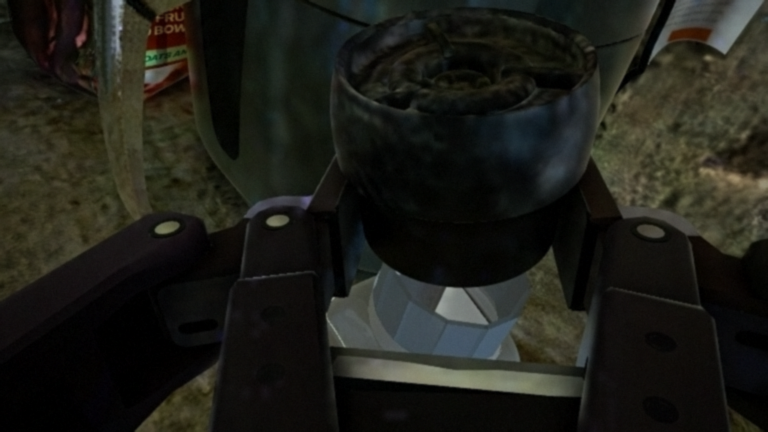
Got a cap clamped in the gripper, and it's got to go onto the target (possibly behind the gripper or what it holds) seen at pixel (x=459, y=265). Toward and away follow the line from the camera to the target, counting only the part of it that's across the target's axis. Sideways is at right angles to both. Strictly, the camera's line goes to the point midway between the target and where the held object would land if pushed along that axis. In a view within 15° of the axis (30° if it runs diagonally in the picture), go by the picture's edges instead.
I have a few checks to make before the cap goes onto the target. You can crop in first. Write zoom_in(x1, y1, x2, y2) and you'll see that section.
zoom_in(280, 32, 680, 432)
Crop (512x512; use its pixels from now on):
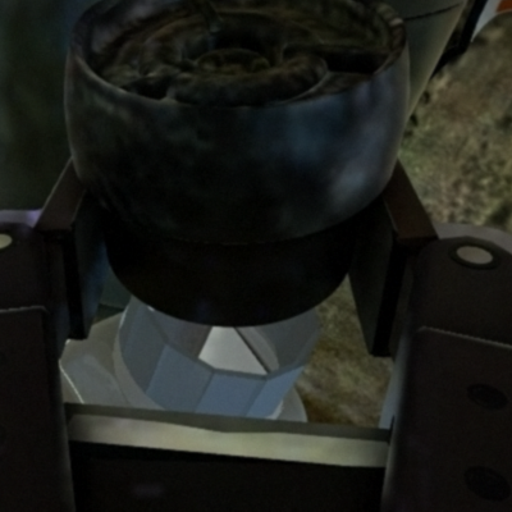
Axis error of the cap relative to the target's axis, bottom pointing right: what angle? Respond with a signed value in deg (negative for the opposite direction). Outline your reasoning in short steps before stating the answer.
Bottom at (225, 237)
30 mm back along its center line: (231, 98)
If it were straight, that would be at (282, 103)
The difference has a component of 48.3 px left
At about 6.24 px/mm, that's 48.3 / 6.24 = 7.7 mm
Its back end leans asin(7.7 / 30) = 15° that way, so its bottom points right
Answer: 15
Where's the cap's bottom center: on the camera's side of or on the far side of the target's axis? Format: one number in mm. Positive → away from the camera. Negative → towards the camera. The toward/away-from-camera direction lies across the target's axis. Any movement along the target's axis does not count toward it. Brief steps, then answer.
Bottom at (225, 237), target at (230, 299)
Gap along the axis ≈ 18.6 mm
Pushed straight on, it lands at (198, 299)
Its miss has a component of 13.4 px towards the camera
Scale that way ≈ 3.27 px/mm
Offset = 13.4 / 3.27 = 4.1 mm
Answer: -4.1
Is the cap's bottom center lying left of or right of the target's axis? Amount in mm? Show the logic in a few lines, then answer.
Bottom at (225, 237), target at (230, 299)
Gap along the axis ≈ 18.6 mm
Pushed straight on, it lands at (198, 299)
Its miss has a component of 28.4 px left
Scale that way ≈ 4.71 px/mm
Offset = 28.4 / 4.71 = 6.0 mm
Answer: Left, 6.0 mm
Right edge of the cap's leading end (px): (350, 266)
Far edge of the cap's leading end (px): (255, 169)
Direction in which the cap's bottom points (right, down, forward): [0.07, 0.74, 0.66]
